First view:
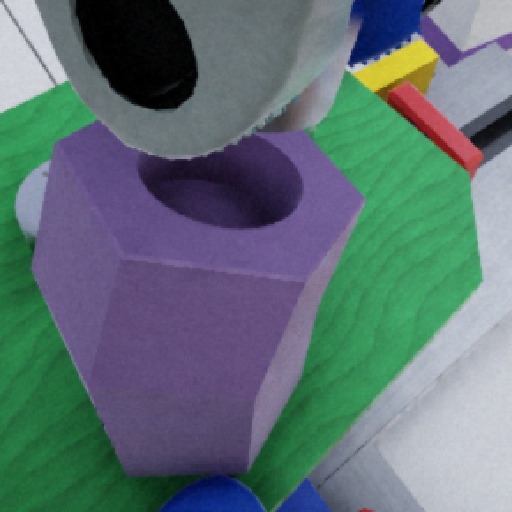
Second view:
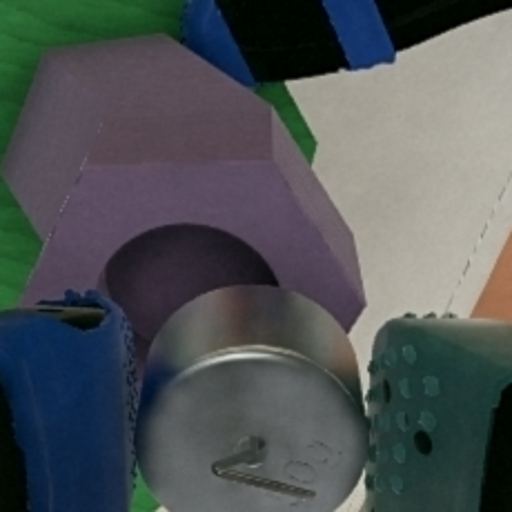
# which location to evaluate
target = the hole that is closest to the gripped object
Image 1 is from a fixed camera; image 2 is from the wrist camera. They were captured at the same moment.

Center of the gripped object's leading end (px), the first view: (239, 80)
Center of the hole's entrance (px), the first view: (223, 171)
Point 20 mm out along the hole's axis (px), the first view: (259, 62)
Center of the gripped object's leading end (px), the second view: (251, 377)
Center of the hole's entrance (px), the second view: (188, 312)
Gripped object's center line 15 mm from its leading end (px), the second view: (251, 452)
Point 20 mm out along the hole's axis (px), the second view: (178, 387)
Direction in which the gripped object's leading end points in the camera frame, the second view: [-0.02, -0.49, 0.87]
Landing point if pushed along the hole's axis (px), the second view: (253, 299)
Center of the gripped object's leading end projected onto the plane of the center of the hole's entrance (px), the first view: (200, 203)

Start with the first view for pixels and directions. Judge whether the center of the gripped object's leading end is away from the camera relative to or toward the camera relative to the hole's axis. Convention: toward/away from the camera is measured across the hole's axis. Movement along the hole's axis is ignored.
Toward

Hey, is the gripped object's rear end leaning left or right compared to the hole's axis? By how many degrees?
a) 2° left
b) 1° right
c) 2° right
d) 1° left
a

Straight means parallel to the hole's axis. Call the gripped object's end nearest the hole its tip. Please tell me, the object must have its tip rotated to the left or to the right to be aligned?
To the left.

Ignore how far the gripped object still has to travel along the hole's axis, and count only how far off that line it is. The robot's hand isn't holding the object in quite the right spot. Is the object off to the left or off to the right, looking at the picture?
It's off to the left.

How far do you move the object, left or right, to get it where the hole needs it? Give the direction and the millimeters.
1.7 mm right

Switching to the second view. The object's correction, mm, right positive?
-8.4 mm

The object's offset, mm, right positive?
8.4 mm
